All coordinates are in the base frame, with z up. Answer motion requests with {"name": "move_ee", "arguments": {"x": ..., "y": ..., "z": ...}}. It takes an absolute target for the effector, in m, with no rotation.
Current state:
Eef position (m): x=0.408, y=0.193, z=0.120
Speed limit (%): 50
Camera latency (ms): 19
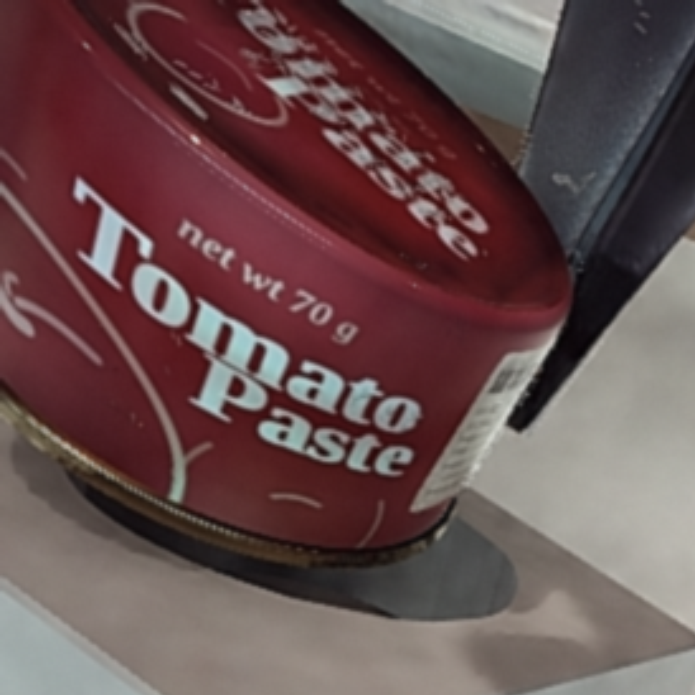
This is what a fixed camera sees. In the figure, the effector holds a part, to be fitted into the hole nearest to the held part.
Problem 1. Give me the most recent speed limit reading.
50%
